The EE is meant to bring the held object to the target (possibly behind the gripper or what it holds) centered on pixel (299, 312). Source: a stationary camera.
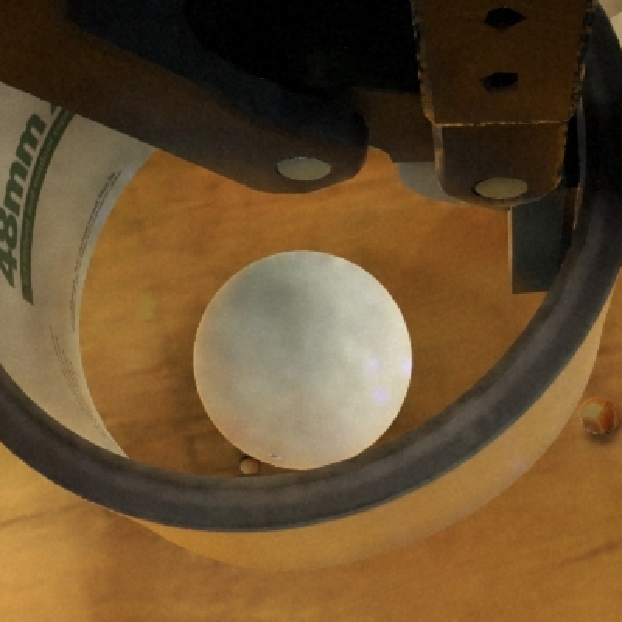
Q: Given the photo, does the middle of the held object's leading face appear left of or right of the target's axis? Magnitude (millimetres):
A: Right, 2.0 mm

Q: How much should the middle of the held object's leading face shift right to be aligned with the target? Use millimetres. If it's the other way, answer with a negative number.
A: -2.0

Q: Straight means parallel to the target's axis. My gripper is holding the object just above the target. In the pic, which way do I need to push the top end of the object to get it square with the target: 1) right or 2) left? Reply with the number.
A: 1

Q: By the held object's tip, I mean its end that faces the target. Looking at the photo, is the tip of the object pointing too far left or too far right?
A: It's pointing too far right.

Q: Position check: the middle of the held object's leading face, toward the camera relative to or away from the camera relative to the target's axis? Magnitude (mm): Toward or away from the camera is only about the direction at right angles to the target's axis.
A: Toward, 0.5 mm

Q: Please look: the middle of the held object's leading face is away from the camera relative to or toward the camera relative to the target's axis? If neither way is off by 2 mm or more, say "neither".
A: neither

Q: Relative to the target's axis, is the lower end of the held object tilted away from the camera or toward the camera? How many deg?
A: Away, 8°
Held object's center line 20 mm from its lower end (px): (288, 241)
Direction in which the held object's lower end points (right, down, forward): [0.17, 0.27, 0.95]
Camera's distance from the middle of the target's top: 20.5 cm
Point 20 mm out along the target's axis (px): (296, 253)
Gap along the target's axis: 9.9 mm
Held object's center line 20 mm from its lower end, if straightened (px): (308, 222)
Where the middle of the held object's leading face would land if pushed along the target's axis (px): (311, 314)
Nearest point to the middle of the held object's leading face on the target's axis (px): (298, 284)
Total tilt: 12°
